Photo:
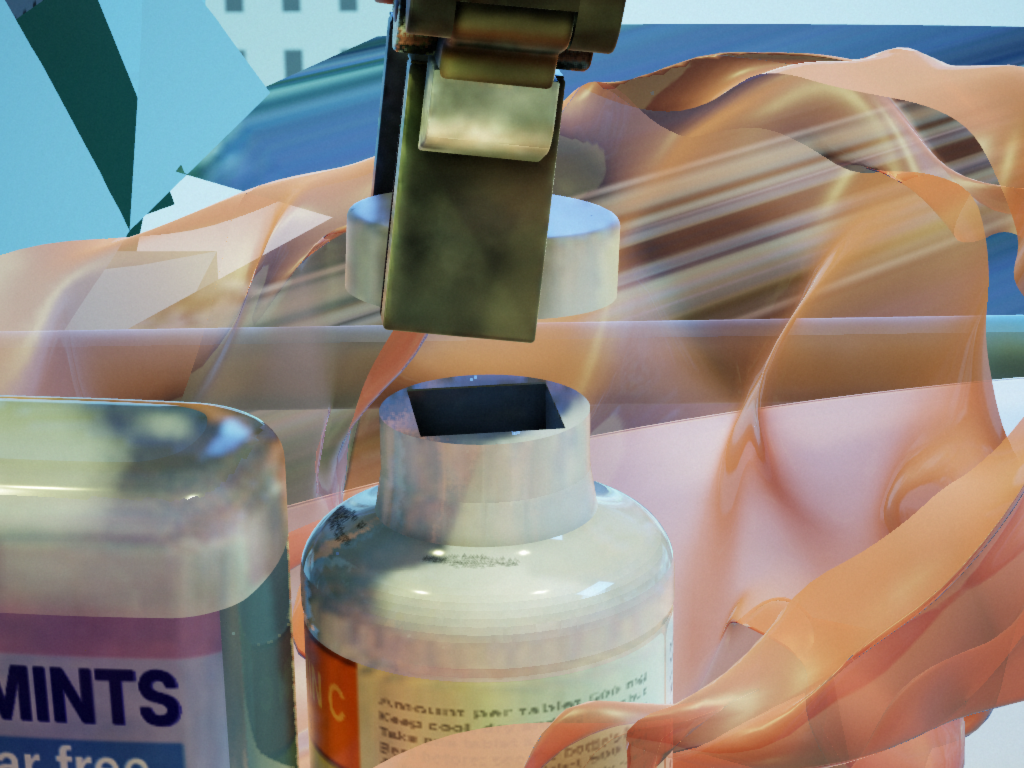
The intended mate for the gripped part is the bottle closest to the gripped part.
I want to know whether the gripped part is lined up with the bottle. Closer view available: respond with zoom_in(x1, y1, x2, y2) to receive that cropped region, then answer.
zoom_in(230, 60, 630, 460)
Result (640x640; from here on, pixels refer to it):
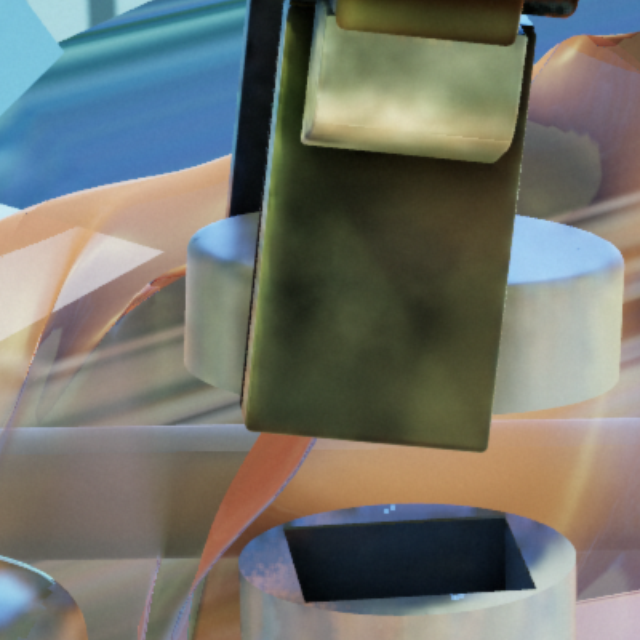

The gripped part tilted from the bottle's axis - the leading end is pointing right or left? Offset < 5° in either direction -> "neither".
neither

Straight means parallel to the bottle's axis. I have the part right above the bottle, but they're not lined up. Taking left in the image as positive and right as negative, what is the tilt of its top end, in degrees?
-3°

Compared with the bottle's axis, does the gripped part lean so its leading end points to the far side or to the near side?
near side

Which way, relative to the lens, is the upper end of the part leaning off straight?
Away from the lens

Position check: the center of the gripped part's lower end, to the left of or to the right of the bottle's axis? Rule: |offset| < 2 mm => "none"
none

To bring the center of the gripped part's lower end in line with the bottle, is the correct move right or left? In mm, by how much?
right, 0.2 mm
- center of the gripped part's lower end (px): (401, 366)
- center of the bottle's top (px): (407, 557)
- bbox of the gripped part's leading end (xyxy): [184, 321, 618, 416]
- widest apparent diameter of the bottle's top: 342 px
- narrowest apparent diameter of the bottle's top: 113 px
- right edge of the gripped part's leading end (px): (618, 374)
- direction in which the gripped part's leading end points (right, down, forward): [-0.04, 0.97, 0.25]
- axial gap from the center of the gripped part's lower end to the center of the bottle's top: 18.4 mm
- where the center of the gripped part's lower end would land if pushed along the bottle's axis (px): (405, 557)
